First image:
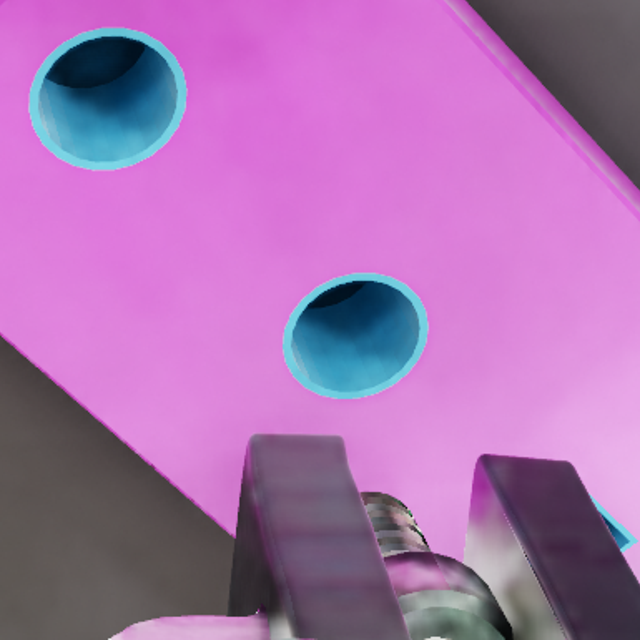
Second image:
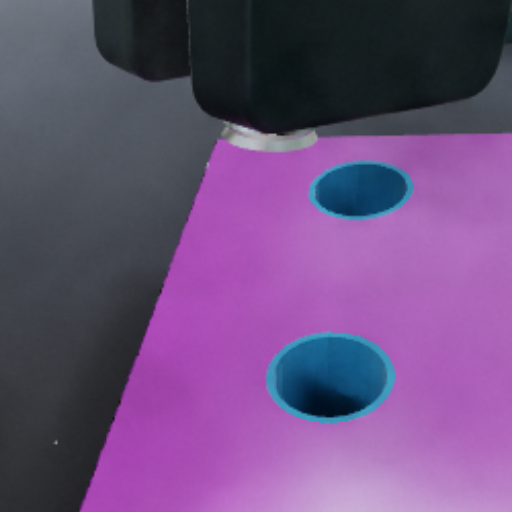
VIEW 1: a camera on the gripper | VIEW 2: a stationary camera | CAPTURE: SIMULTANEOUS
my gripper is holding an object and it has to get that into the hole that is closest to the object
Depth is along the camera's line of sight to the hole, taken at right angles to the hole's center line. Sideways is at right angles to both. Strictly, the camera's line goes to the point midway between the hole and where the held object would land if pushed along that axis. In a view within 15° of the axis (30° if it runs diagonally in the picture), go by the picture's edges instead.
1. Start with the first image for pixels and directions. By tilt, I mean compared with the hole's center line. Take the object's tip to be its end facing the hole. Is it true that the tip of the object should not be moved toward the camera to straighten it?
No
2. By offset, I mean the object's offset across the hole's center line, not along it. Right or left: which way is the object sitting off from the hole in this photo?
left
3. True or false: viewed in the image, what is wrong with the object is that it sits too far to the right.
False
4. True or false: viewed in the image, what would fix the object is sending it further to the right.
True
